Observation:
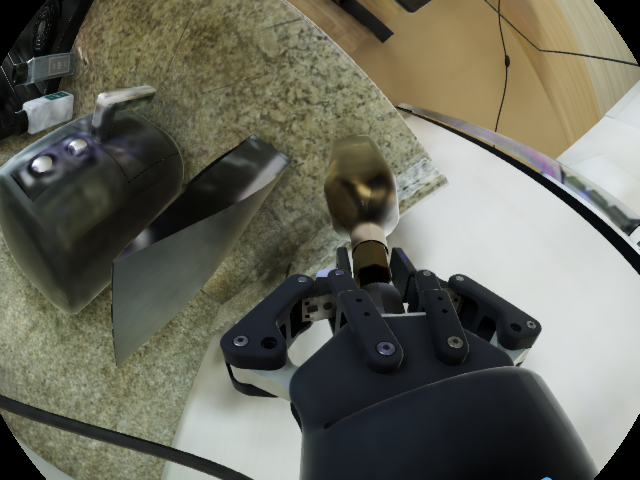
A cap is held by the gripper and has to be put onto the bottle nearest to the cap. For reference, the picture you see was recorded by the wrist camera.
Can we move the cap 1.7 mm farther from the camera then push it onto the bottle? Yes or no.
No. That move goes the wrong way. Tilt the cap's rear end 3.7° left, pivoting on its leading end. Move the cap 1.7 mm closer to the camera. Then push it straight on.
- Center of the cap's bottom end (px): x=375, y=300
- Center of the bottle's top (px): x=373, y=279
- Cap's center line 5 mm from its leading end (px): x=376, y=306
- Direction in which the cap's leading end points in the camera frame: [0.02, -0.54, 0.84]
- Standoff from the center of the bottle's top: 17.0 mm
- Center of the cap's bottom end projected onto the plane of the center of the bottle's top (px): x=372, y=280
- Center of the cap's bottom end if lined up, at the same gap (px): x=375, y=298
